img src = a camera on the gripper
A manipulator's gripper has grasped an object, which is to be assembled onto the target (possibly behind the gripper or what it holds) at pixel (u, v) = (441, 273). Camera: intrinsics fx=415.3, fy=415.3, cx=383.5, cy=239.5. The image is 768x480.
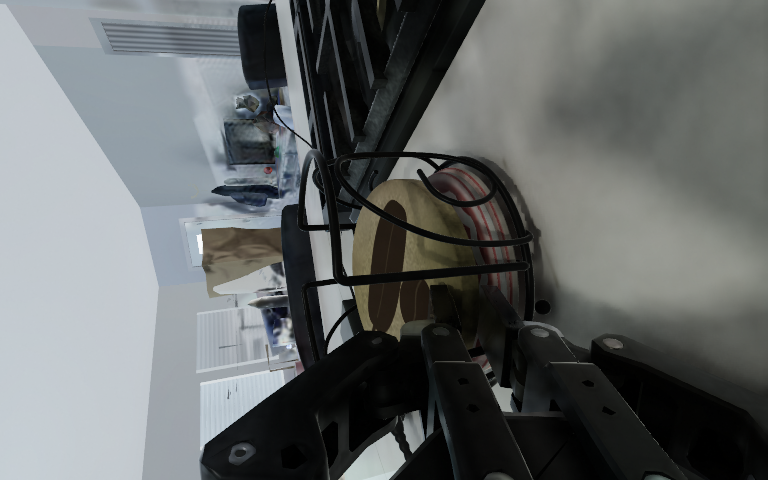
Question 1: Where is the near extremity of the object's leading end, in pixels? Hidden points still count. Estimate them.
(478, 271)
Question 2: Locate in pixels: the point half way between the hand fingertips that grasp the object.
(461, 308)
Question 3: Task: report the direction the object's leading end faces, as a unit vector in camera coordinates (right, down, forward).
[0.87, -0.07, 0.48]
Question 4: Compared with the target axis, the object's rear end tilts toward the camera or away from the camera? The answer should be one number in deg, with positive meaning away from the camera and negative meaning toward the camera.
-11
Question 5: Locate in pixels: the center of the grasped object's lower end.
(411, 280)
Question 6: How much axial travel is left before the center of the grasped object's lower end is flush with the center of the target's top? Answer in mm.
16.7 mm
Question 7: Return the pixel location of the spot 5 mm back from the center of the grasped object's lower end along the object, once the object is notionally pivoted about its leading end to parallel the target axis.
(402, 281)
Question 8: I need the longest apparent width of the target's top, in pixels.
207
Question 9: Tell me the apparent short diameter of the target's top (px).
90
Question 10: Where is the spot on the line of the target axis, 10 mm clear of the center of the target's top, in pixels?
(423, 275)
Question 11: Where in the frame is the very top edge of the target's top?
(427, 175)
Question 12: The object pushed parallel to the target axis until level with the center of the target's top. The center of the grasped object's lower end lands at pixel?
(441, 276)
